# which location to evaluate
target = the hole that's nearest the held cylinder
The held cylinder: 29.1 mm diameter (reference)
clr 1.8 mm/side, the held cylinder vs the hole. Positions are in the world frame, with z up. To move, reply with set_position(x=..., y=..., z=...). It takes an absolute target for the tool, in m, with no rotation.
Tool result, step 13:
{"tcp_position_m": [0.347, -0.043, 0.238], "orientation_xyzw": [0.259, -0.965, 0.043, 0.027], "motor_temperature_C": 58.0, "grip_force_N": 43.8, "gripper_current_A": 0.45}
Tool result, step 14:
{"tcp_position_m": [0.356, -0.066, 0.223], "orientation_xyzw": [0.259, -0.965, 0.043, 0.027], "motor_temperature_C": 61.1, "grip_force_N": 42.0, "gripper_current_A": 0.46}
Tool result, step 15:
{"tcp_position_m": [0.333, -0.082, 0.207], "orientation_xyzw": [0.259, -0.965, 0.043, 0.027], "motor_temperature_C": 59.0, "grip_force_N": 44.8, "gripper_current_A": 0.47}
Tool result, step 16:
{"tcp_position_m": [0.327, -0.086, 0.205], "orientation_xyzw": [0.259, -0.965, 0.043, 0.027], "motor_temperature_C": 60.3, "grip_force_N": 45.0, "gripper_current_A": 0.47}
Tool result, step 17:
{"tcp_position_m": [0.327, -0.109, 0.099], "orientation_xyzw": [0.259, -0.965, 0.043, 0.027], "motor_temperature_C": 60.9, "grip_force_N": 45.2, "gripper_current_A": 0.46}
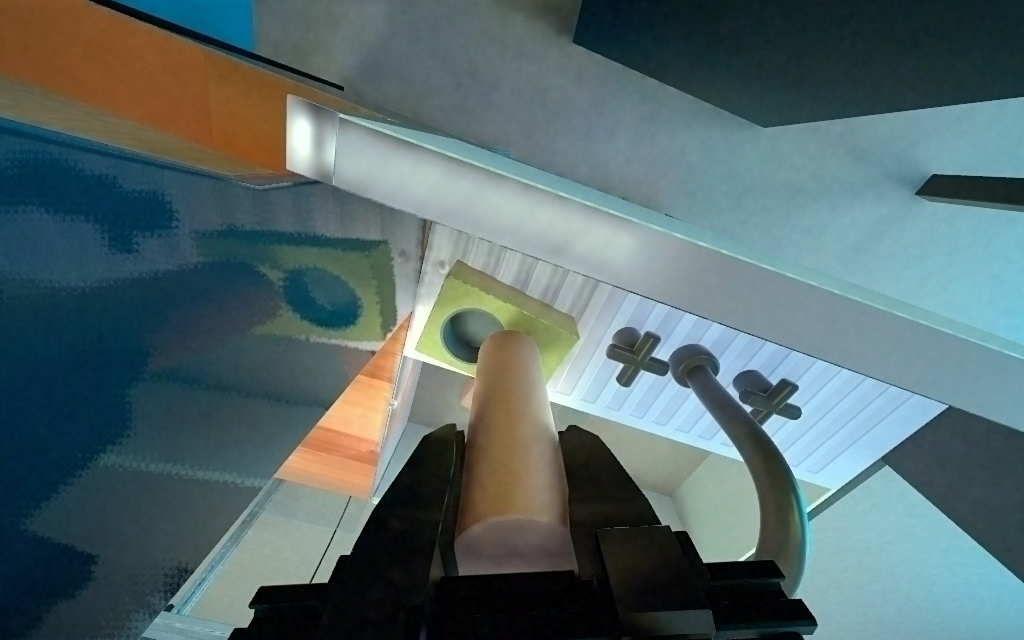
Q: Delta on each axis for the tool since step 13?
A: [-0.020, -0.066, -0.139]

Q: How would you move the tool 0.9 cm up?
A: set_position(x=0.327, y=-0.109, z=0.108)
